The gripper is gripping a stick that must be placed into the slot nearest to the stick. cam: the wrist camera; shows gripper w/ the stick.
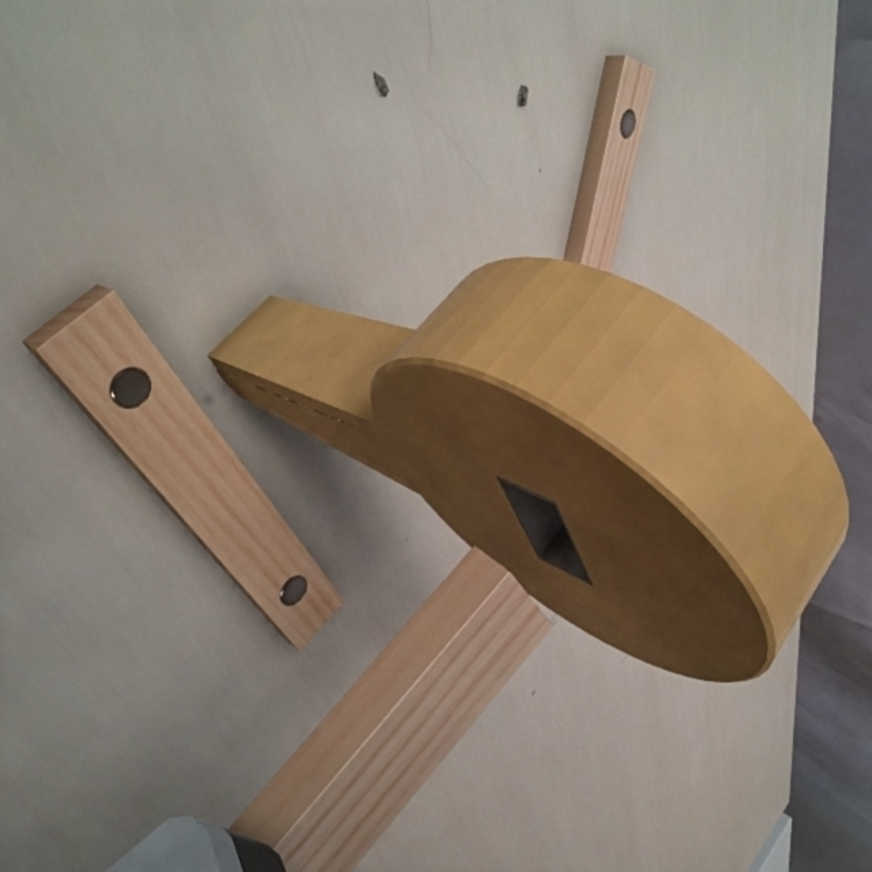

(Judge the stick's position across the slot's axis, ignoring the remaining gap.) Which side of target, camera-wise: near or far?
Near.

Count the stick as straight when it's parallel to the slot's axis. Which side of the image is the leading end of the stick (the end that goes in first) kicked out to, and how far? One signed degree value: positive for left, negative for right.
-3°

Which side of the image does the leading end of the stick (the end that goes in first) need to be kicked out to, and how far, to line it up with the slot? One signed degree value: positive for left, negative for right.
3°

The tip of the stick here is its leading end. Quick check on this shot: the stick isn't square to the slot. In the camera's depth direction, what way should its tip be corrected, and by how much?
Away from the camera, 8°

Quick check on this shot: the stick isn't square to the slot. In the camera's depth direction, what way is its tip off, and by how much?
Toward the camera, 8°

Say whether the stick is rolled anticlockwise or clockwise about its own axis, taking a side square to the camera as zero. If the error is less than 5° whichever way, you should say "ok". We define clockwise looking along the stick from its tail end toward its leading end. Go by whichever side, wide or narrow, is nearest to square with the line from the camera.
anticlockwise

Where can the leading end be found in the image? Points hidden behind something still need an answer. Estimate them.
[515, 586]

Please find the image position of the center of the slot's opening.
[546, 532]

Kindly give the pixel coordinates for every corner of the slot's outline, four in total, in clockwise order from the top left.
[500, 480], [554, 504], [589, 581], [539, 556]

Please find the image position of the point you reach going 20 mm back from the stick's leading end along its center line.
[419, 699]

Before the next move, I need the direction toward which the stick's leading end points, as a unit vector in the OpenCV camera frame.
[0.66, -0.72, 0.19]

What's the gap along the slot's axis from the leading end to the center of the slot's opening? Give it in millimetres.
10 mm

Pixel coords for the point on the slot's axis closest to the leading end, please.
[506, 585]

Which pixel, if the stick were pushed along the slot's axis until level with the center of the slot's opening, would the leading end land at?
[556, 532]

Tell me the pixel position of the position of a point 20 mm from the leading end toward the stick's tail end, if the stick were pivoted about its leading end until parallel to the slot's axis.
[426, 705]
